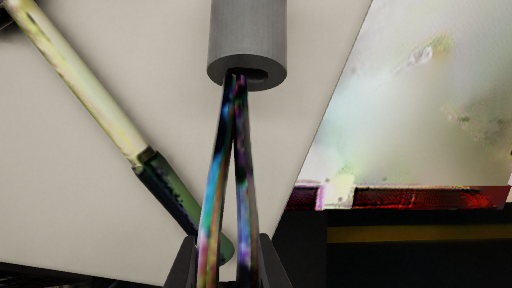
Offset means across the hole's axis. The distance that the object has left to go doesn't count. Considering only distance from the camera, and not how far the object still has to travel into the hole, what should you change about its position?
Move it closer to the camera
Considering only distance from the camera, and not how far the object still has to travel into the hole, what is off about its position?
It is too far from the camera
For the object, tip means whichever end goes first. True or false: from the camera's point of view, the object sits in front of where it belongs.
False
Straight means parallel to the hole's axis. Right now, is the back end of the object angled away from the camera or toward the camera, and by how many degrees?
Toward the camera, 6 degrees
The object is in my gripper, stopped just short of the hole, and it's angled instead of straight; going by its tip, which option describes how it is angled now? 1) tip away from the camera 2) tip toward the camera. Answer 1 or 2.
1
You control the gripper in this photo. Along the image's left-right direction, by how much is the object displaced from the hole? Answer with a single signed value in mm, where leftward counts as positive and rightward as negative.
+5 mm
